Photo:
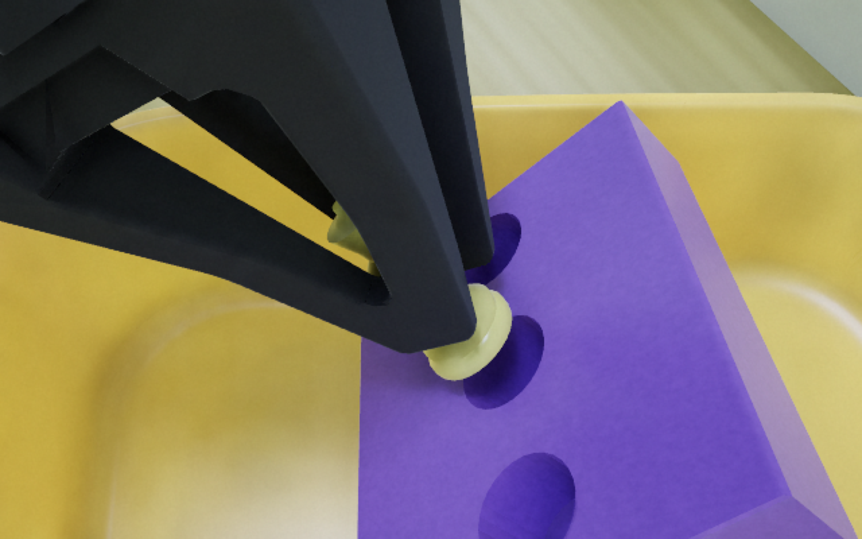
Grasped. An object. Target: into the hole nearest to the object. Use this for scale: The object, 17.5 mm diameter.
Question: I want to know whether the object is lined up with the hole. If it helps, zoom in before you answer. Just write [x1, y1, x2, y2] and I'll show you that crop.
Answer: [210, 90, 630, 510]
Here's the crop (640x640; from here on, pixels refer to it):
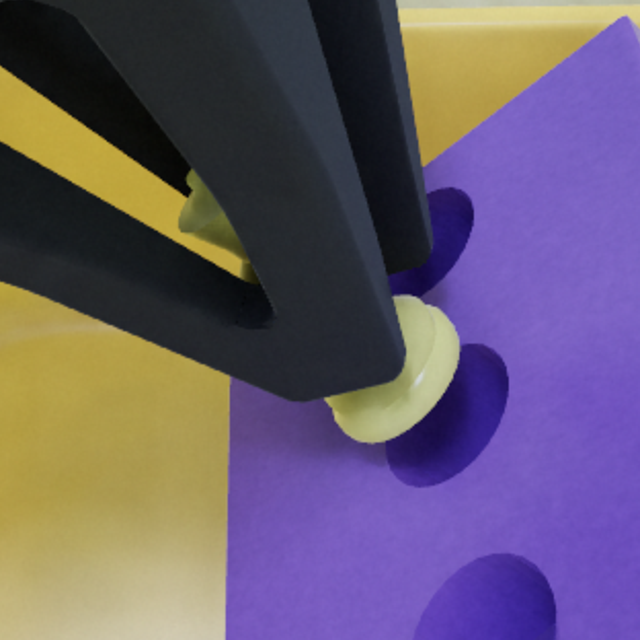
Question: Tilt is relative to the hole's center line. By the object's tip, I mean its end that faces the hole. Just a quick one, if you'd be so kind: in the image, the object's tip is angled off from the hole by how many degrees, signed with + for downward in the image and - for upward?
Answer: +5°
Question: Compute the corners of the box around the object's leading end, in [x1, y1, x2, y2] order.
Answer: [344, 318, 462, 444]
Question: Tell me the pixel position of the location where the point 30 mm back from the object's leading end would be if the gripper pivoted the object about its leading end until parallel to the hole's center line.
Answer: (209, 240)
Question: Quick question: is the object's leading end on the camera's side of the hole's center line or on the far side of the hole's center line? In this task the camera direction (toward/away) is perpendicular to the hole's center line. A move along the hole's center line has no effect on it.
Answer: far side
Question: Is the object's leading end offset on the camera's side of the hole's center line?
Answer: no
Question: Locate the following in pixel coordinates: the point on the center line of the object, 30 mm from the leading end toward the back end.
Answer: (221, 215)
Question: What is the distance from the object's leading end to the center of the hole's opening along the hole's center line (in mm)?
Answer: 6 mm
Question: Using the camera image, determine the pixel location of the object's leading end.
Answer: (401, 380)
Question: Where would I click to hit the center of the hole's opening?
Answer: (445, 413)
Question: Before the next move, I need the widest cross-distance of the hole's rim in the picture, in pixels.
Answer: 161 px
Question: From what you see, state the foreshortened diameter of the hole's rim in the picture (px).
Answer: 99 px
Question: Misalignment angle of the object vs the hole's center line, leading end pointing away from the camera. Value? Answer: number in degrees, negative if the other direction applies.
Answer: -3
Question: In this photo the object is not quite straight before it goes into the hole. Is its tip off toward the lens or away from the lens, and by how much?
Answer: Toward the lens, 3°
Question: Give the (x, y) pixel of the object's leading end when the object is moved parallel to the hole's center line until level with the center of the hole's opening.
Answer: (435, 404)
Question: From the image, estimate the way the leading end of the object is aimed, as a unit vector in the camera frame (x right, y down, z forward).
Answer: [0.65, 0.61, 0.45]
